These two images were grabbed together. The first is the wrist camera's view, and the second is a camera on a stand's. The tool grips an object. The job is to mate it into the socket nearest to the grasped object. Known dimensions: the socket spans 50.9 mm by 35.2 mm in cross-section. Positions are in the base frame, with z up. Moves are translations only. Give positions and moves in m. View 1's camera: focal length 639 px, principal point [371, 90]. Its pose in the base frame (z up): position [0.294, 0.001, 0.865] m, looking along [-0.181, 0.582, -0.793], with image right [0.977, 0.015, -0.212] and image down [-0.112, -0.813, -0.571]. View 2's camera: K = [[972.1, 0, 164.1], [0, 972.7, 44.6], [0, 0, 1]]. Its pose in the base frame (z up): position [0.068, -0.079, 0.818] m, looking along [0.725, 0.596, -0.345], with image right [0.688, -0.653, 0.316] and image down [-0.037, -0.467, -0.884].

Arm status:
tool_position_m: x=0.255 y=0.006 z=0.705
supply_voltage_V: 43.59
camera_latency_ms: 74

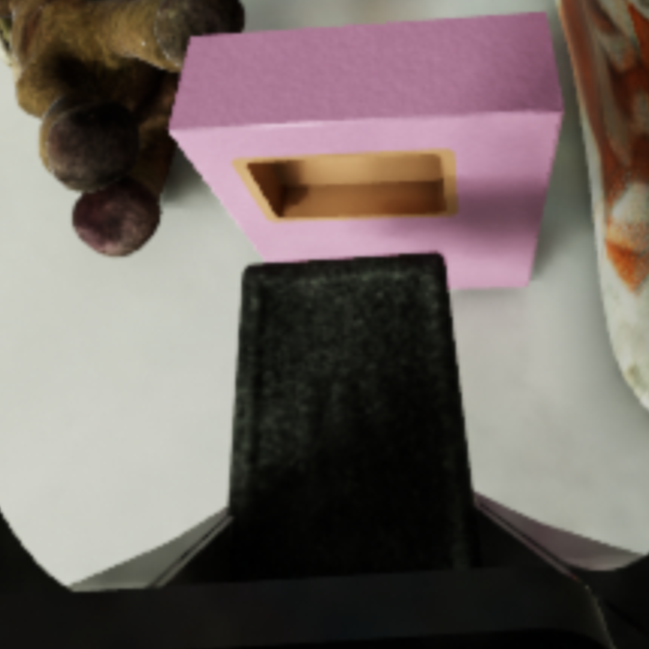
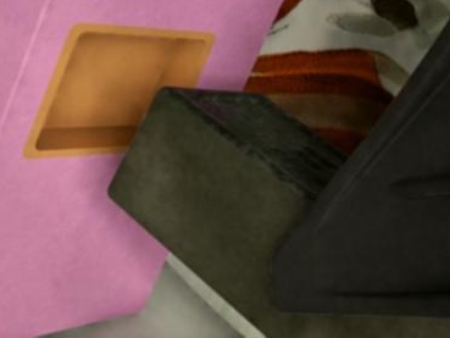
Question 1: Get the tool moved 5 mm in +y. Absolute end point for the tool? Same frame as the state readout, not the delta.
x=0.255 y=0.011 z=0.705
